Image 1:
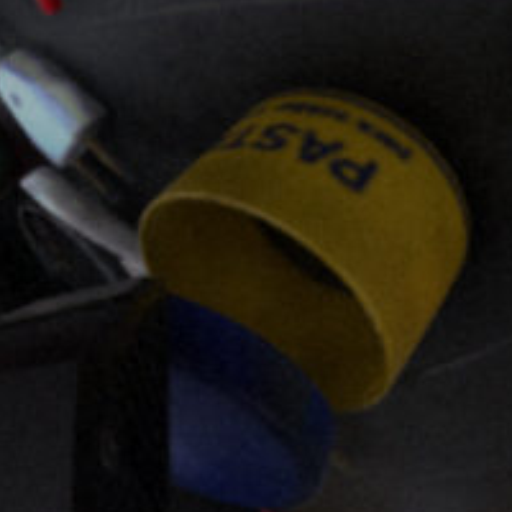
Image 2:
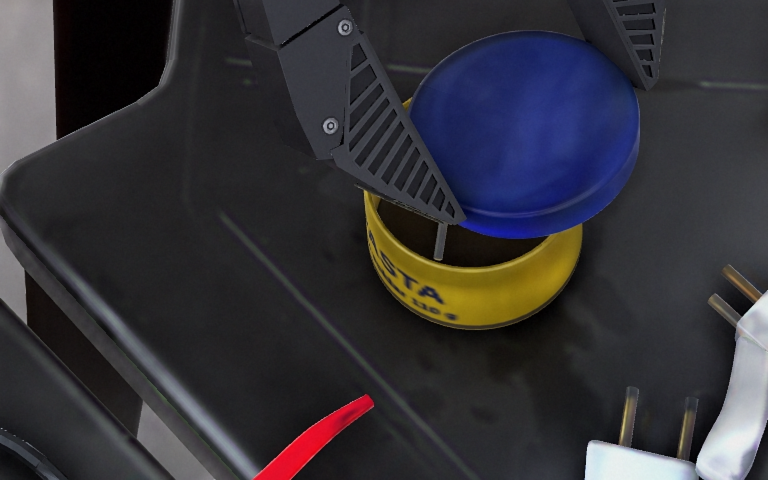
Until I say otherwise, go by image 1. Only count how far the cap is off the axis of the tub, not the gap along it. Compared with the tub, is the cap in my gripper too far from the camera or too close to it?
It's too far from the camera.
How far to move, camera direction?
16.5 mm toward the camera.
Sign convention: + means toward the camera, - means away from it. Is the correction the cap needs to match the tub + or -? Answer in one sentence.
The correction is +.
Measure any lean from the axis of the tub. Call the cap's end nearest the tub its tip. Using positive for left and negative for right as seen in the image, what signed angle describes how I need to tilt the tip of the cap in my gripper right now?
-9°
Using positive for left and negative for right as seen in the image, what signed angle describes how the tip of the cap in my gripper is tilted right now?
9°
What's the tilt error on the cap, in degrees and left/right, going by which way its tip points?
9° left
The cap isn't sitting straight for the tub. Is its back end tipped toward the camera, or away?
Toward
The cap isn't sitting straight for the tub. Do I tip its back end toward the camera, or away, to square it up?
Away
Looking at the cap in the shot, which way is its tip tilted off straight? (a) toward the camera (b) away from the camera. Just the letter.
b
